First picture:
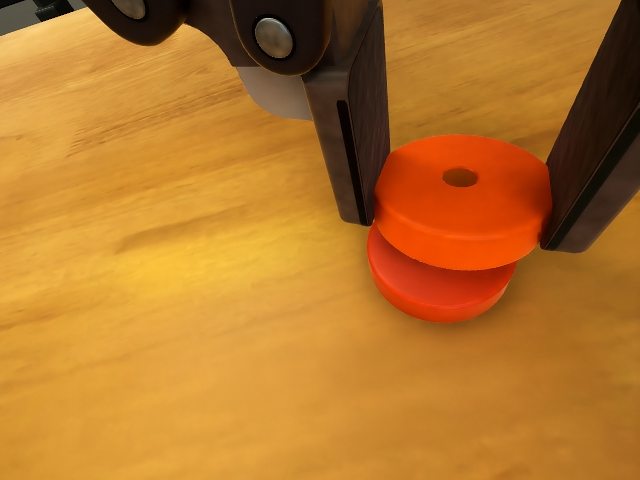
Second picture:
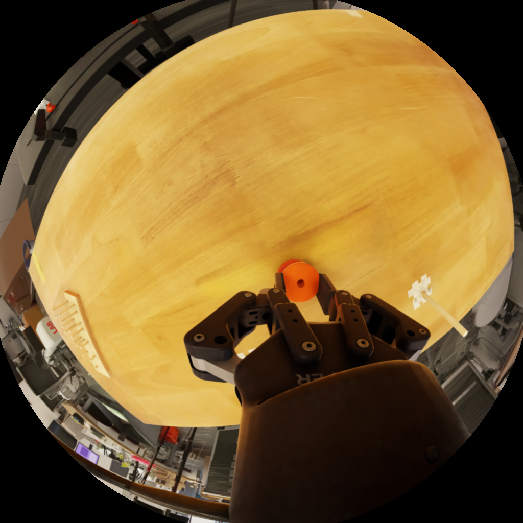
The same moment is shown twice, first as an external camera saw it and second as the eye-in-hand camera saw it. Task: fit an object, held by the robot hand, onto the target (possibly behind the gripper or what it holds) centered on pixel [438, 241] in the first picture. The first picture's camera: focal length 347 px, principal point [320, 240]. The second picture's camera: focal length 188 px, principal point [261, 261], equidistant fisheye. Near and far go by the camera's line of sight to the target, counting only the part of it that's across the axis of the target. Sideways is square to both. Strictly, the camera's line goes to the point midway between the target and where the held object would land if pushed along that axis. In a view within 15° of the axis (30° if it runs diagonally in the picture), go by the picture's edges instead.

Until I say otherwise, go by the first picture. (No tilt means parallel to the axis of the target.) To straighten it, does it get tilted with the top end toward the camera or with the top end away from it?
Top toward
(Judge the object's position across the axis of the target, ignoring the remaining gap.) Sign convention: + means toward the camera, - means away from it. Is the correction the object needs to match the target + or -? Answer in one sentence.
The correction is +.
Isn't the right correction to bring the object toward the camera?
Yes
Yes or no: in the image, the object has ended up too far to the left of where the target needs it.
No
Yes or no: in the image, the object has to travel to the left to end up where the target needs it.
Yes
